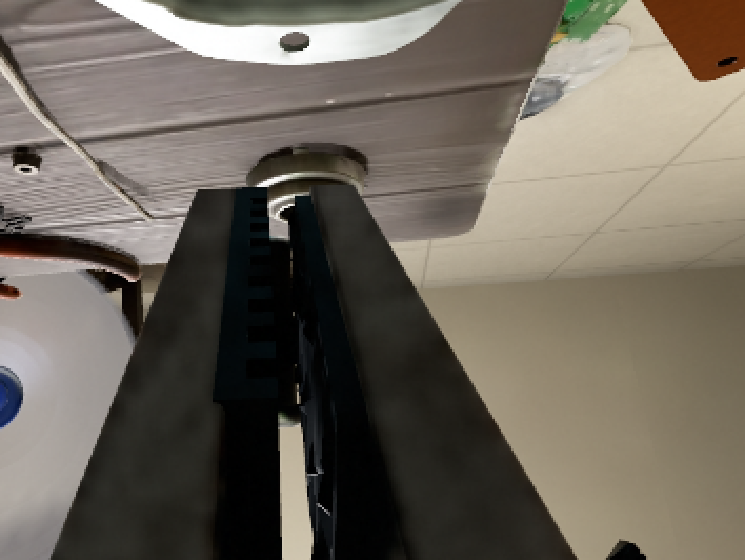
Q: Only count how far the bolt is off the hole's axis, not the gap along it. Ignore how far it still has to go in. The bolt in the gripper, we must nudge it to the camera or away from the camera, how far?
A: To the camera, 9.6 mm.
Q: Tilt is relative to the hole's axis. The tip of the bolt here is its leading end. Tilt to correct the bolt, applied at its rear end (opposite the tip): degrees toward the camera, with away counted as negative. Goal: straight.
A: 3°
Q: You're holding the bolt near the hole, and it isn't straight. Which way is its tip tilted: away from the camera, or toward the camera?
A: toward
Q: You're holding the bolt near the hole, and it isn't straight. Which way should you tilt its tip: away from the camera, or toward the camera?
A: away
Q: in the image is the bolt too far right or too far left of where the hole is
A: too far left
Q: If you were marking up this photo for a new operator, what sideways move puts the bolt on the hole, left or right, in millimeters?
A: Right, 4.0 mm
